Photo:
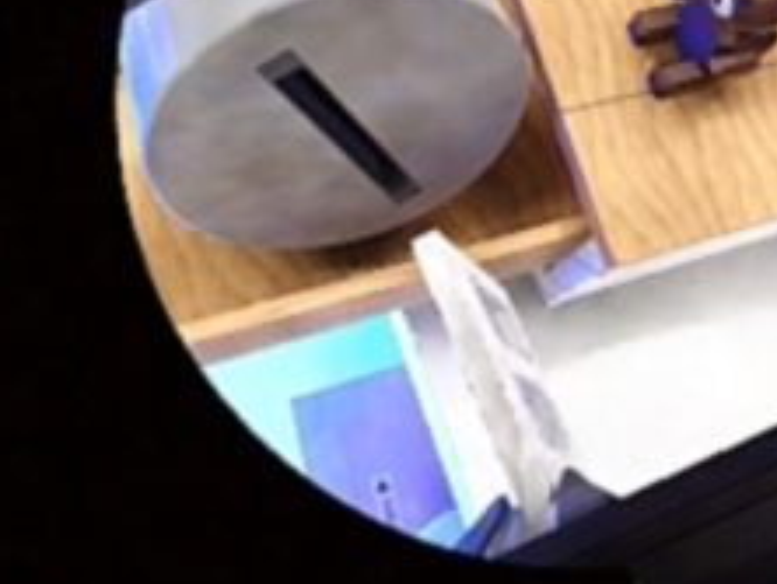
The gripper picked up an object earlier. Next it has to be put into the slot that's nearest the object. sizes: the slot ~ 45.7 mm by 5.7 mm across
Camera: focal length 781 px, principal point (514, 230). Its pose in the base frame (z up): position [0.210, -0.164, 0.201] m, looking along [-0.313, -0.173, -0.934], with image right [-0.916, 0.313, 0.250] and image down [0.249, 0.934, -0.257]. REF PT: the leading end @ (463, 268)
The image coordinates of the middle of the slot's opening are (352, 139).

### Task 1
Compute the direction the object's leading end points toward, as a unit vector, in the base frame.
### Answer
[0.04, -0.97, -0.24]

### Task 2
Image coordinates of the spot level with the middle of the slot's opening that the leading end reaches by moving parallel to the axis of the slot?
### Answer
(421, 168)

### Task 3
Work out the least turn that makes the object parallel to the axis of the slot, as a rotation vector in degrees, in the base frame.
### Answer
[4, 1, -2]

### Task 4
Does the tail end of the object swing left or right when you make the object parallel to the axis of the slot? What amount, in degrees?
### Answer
1° left

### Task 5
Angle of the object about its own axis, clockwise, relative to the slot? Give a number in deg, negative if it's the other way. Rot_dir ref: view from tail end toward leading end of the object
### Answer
0

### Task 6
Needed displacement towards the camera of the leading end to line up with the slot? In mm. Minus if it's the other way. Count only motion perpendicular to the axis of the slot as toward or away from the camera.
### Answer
17.5

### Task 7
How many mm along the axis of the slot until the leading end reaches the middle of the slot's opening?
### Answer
25.5 mm

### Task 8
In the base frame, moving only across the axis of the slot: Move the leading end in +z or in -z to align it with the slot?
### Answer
+z

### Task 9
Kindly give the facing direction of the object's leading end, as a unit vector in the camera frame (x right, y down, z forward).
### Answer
[-0.40, -0.83, 0.38]

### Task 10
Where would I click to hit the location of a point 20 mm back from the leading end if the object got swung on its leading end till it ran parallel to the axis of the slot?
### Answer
(500, 358)

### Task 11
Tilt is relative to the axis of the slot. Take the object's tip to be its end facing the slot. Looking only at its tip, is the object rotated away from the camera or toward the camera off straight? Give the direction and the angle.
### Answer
Toward the camera, 5°

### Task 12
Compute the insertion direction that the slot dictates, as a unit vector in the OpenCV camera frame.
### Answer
[-0.38, -0.81, 0.46]
